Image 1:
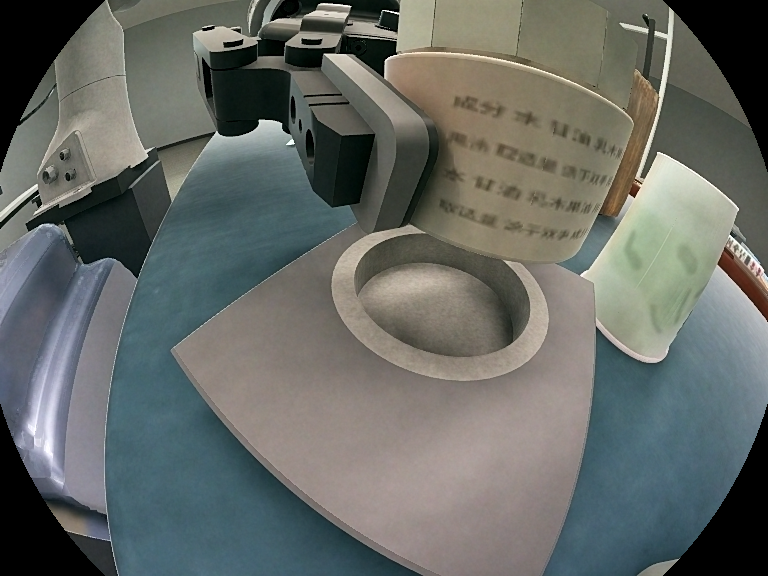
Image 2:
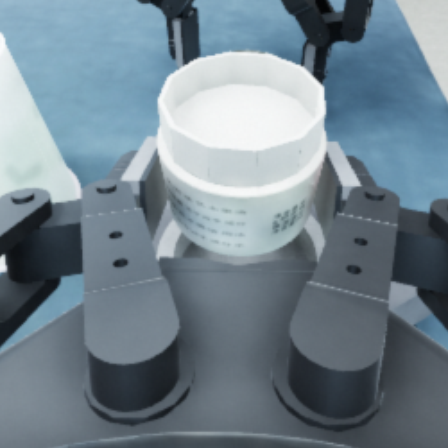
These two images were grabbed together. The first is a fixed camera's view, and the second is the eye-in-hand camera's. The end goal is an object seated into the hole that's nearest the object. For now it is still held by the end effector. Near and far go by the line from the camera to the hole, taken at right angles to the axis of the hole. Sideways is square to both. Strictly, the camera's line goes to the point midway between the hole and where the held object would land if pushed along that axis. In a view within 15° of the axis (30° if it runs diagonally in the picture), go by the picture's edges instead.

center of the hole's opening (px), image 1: [446, 280]
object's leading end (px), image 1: [484, 205]
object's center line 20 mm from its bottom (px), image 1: [503, 123]
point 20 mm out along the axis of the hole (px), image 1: [461, 220]
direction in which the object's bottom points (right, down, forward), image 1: [-0.07, 0.75, 0.66]
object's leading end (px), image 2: [240, 198]
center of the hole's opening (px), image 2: [245, 253]
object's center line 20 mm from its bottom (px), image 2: [241, 155]
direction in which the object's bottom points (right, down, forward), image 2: [-0.01, 0.78, 0.63]
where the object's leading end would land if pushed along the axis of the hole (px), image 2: [239, 244]
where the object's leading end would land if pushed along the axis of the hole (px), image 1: [460, 287]
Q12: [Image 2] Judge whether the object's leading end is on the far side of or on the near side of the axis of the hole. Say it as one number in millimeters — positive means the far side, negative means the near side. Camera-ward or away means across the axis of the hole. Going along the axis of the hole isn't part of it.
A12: 4.3
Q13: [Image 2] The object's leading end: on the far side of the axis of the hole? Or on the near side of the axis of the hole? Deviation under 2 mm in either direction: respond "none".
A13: far side
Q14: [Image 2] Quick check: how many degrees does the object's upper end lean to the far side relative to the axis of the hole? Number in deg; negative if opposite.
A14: -1
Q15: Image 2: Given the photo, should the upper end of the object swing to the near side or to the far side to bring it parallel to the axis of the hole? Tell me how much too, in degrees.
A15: 1 degree to the far side
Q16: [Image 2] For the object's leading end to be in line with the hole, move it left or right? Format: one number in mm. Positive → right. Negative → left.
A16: 2.2
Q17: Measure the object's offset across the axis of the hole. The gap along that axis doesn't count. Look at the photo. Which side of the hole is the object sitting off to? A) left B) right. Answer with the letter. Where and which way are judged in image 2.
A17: A
